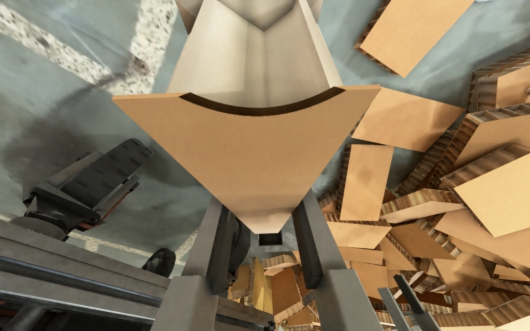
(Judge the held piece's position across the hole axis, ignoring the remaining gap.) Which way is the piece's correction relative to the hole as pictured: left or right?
Right
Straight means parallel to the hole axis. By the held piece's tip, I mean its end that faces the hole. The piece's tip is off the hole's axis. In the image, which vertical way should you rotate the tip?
Up
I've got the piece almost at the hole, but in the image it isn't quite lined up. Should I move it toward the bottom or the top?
bottom
